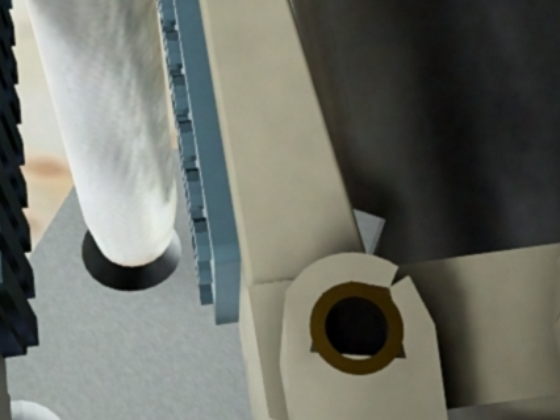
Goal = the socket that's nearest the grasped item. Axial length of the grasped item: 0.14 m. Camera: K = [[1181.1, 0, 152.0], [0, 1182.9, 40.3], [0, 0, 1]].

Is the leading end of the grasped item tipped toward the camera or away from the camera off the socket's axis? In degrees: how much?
away, 11 deg
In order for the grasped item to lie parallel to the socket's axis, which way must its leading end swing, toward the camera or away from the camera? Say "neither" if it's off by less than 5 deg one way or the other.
toward
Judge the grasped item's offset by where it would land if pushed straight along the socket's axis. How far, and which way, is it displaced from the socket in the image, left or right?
0.7 mm right
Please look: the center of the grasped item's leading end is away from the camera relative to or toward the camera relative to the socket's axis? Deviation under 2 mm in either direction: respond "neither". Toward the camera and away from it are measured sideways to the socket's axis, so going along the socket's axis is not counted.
toward
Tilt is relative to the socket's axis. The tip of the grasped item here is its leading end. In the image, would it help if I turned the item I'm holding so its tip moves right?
No
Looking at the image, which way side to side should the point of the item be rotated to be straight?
Left
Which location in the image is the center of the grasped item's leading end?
x=134, y=231
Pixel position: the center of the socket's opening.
x=130, y=247
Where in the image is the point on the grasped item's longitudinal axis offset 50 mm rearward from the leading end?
x=100, y=58
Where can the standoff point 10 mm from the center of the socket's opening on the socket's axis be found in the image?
x=129, y=212
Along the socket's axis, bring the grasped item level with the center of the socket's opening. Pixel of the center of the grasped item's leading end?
x=134, y=293
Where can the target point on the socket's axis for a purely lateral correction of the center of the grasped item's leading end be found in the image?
x=129, y=184
